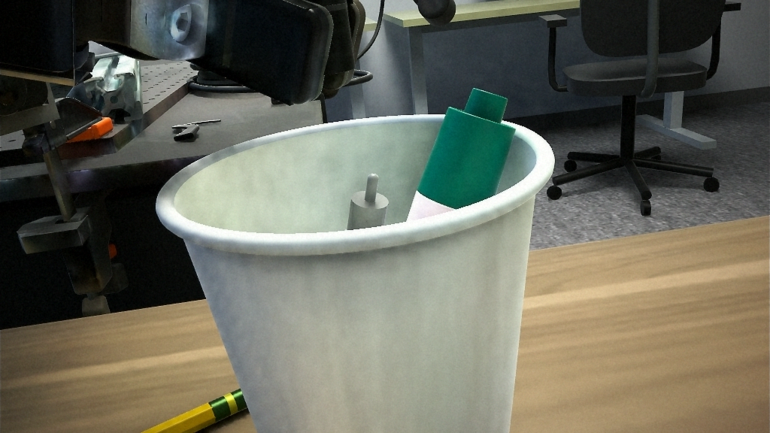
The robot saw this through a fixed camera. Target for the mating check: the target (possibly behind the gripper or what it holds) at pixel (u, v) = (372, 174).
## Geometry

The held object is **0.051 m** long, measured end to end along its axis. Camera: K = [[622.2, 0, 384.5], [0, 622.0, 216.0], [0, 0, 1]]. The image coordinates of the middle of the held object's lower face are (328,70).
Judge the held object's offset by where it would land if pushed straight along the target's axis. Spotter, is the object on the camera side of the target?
No
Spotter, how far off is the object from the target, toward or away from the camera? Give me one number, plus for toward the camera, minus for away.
-6.8 mm
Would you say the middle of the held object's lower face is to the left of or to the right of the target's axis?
left
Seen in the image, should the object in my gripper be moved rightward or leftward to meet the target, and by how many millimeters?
Rightward, 7.2 mm
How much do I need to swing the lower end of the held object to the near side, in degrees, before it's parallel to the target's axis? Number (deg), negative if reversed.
1
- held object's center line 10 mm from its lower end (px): (322,25)
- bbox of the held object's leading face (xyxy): [302, 65, 355, 75]
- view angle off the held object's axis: 82°
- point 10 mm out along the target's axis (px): (368,132)
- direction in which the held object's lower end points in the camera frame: [0.11, 0.92, 0.37]
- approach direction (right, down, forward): [0.10, 0.93, 0.35]
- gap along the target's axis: 23.7 mm
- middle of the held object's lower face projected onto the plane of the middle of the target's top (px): (341,169)
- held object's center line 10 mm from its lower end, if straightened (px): (322,25)
